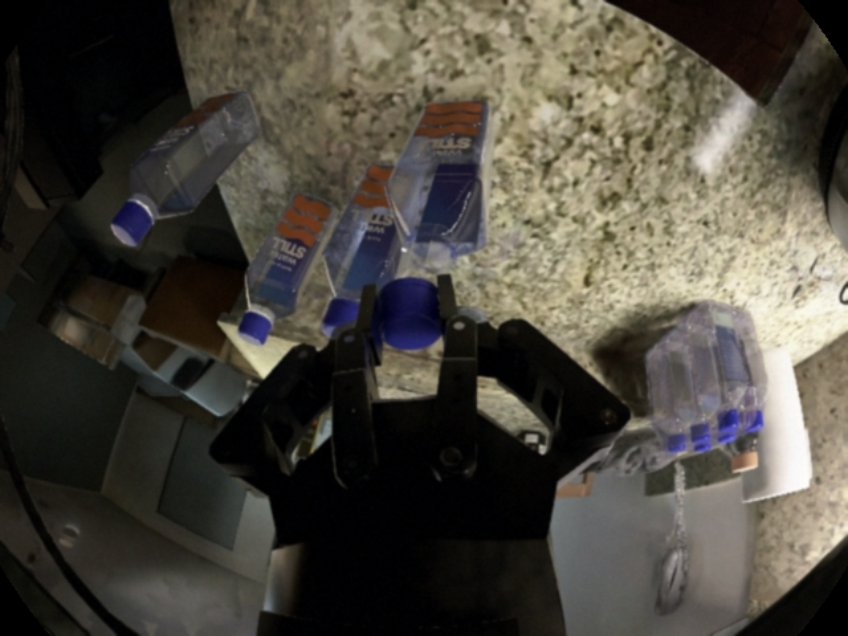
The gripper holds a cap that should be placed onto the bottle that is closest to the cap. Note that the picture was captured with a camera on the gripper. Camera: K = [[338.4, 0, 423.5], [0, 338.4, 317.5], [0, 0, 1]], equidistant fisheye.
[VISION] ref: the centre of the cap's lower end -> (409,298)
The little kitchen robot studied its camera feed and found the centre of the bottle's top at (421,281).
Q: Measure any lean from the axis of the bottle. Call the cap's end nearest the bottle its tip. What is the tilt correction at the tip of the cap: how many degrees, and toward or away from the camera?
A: 7° toward the camera

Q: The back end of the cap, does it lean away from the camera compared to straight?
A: No

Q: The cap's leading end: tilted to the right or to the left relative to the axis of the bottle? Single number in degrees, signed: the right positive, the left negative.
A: -13

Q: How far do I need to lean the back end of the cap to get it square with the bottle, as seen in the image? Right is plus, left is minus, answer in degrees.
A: -13°

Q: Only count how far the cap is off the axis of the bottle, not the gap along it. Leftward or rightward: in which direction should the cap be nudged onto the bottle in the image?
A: Rightward

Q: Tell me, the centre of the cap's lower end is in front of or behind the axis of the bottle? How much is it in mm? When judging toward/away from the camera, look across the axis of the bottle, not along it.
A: in front, 1.2 mm
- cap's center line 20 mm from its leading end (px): (410,331)
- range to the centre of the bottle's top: 17.9 cm
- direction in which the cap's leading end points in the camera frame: [-0.06, -0.81, 0.58]
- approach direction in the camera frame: [0.19, -0.84, 0.51]
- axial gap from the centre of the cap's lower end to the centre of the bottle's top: 12.9 mm
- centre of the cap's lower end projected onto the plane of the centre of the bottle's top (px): (414,278)
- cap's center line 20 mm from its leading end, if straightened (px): (400,332)
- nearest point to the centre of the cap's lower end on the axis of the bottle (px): (417,301)
